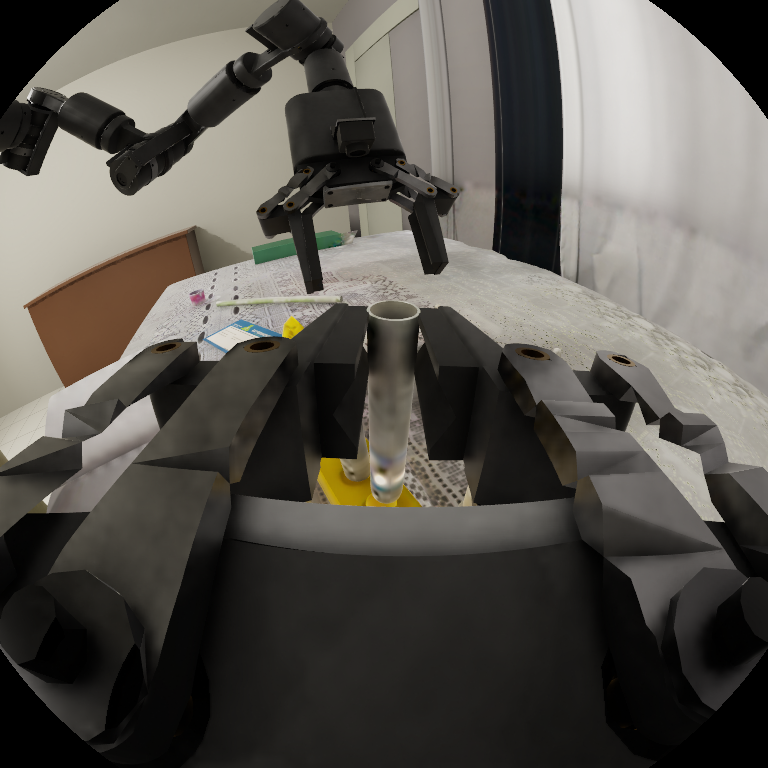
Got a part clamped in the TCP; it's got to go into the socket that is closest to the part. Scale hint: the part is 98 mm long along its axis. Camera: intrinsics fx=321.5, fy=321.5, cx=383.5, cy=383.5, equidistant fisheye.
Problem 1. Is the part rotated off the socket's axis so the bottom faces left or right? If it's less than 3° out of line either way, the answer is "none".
Left
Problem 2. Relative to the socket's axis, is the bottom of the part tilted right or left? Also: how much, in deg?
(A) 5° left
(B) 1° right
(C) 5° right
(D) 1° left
A
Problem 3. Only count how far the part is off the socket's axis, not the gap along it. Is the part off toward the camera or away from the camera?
toward the camera
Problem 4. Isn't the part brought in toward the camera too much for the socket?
Yes
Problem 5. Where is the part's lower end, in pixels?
(386, 494)
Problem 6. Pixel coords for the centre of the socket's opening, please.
(381, 502)
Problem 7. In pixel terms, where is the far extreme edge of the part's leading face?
(384, 484)
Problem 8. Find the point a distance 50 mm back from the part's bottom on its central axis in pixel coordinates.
(389, 423)
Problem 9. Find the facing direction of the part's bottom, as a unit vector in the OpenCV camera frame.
[-0.02, 0.81, 0.59]
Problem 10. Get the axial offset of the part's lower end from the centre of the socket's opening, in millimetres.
11.7 mm
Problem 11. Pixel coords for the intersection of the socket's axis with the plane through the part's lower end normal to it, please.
(379, 490)
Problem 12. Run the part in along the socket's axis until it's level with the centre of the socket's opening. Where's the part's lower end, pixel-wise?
(387, 506)
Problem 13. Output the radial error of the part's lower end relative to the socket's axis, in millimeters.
4.3 mm
